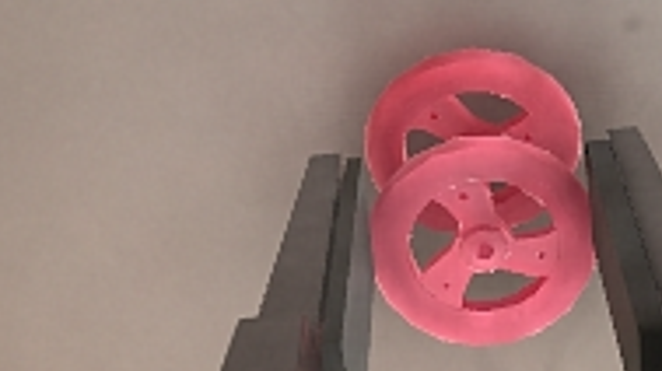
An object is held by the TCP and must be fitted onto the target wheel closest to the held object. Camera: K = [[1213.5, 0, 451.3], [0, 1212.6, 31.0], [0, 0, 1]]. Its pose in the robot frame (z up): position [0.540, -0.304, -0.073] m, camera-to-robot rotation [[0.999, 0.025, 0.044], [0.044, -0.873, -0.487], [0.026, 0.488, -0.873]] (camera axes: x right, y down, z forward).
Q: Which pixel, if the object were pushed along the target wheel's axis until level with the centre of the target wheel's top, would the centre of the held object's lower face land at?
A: (478,185)

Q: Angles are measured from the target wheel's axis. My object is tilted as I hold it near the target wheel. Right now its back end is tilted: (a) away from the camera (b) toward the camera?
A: b

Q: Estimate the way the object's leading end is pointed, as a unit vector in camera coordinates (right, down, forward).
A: [-0.02, -0.34, 0.94]

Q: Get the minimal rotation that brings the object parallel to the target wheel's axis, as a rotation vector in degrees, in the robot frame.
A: [9, 1, 0]

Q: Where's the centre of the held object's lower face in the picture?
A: (482,233)

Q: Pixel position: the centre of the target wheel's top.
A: (473,155)

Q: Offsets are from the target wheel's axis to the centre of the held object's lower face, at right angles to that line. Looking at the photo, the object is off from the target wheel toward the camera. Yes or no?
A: No

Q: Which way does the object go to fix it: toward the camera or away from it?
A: Toward the camera, 5.1 mm.

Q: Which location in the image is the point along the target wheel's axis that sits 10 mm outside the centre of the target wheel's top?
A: (476,199)

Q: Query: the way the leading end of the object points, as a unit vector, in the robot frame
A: [0.01, -0.16, -0.99]

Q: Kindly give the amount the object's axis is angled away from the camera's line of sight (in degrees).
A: 29°

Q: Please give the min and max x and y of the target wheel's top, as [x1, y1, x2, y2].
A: [367, 64, 580, 239]

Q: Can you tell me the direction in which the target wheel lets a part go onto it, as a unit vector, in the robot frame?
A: [0.00, 0.00, -1.00]

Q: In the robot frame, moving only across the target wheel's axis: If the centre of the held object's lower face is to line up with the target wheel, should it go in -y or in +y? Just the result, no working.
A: +y
